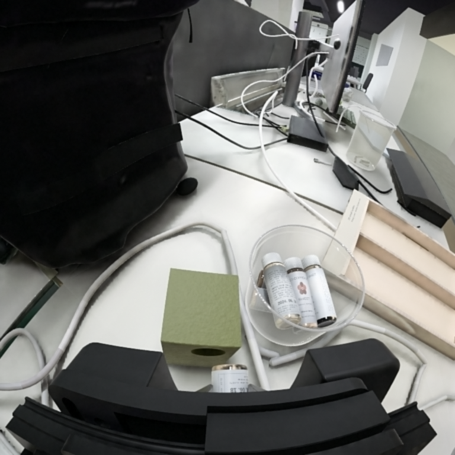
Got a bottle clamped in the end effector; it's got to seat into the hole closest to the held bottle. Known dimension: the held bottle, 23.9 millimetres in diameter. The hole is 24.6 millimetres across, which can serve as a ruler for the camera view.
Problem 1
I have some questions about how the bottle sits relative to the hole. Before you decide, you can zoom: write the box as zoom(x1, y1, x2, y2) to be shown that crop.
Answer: zoom(170, 300, 300, 430)
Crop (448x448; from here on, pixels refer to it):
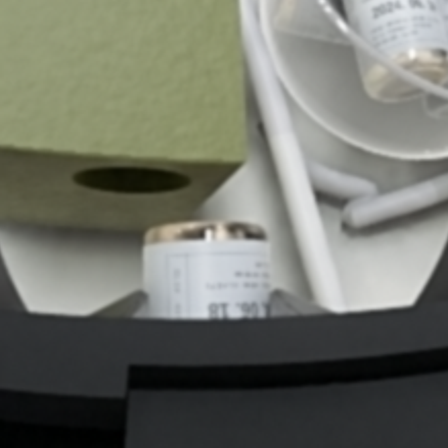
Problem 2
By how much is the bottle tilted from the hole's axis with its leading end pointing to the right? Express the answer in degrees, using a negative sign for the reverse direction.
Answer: -1.0
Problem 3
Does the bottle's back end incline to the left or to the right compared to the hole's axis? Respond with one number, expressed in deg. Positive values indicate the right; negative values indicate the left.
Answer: 1.0
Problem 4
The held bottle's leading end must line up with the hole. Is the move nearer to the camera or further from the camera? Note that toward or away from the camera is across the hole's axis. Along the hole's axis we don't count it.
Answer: further
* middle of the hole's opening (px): (131, 181)
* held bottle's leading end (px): (205, 228)
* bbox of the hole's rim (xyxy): [71, 166, 191, 193]
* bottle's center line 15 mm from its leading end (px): (208, 301)
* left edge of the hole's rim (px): (71, 179)
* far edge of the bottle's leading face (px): (203, 235)
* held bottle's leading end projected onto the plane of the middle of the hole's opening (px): (204, 174)
